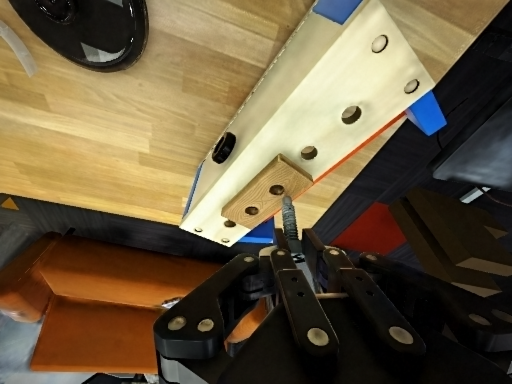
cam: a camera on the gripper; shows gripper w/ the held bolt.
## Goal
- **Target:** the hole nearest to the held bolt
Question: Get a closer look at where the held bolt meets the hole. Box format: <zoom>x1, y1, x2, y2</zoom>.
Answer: <zoom>230, 150, 330, 250</zoom>
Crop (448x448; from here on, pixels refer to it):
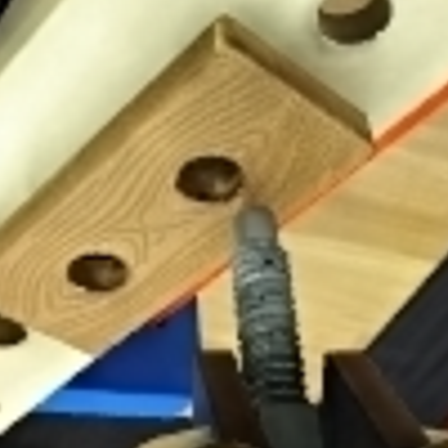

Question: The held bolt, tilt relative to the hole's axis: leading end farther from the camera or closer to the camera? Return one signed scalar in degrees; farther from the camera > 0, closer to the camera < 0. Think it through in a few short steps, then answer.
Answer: If it were straight, the held bolt would be seen about 47° from end-on
It's seen about 58° from end-on
Its back end leans 58 - 47 = 11° farther from the camera, so its leading end points closer to the camera
Answer: -11

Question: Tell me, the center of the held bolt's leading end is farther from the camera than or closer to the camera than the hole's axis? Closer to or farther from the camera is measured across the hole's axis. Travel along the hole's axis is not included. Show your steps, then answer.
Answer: Leading end at (254, 217), hole at (210, 180)
Gap along the axis ≈ 4.7 mm
Pushed straight in, it lands at (251, 200)
Its miss has a component of 23.8 px farther from the camera
Scale that way ≈ 3.53 px/mm
Offset = 23.8 / 3.53 = 6.7 mm
Answer: farther

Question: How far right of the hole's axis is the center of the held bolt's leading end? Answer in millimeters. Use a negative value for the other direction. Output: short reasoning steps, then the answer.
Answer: Leading end at (254, 217), hole at (210, 180)
Gap along the axis ≈ 4.7 mm
Pushed straight in, it lands at (251, 200)
Its miss has a component of 39.2 px right
Scale that way ≈ 5.03 px/mm
Offset = 39.2 / 5.03 = 7.8 mm
Answer: 7.8

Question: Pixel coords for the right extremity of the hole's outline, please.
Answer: (243, 177)

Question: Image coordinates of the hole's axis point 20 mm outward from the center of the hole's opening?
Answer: (217, 257)

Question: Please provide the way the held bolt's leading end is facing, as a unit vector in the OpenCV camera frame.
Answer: [-0.02, -0.82, 0.57]
